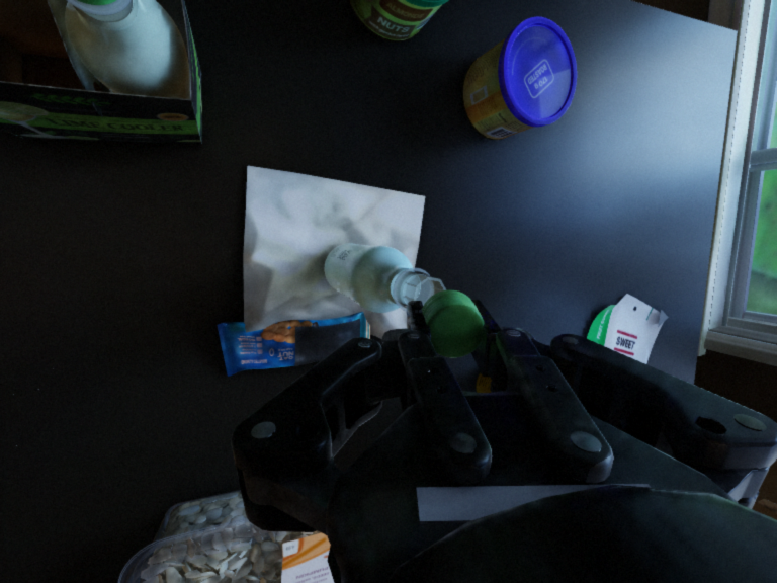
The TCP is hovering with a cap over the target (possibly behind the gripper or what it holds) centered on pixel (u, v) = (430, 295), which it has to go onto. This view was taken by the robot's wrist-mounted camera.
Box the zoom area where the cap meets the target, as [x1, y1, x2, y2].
[370, 250, 500, 380]
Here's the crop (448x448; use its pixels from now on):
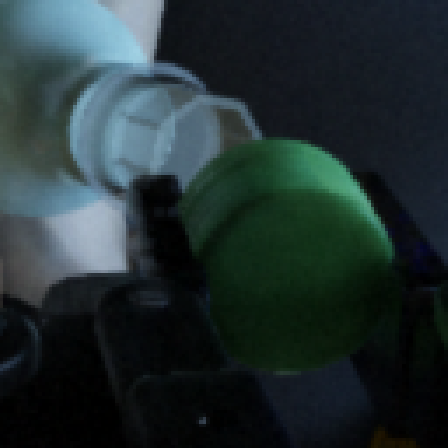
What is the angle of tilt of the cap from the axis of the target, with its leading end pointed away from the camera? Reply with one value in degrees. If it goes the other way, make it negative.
17
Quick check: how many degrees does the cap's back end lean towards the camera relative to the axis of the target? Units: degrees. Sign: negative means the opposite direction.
17
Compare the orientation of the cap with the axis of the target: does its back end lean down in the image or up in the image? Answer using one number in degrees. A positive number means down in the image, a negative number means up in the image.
17
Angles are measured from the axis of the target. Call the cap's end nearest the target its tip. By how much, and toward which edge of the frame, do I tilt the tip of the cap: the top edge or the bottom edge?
17° toward the bottom edge
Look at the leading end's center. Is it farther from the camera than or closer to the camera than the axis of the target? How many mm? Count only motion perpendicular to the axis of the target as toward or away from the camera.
2.9 mm closer
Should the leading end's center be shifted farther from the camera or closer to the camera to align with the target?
Farther
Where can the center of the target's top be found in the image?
x=208, y=158
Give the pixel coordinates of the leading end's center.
x=269, y=229
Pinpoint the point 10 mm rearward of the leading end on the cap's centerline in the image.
x=283, y=260
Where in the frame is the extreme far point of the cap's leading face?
x=351, y=267
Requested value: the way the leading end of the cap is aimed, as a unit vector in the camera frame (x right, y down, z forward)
[-0.02, -0.32, 0.95]
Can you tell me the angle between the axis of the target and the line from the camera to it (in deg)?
32
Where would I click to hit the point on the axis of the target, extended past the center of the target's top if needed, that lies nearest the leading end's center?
x=302, y=190
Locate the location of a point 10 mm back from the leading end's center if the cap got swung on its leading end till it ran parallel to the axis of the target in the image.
x=312, y=246
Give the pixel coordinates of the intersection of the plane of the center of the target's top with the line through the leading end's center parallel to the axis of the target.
x=179, y=192
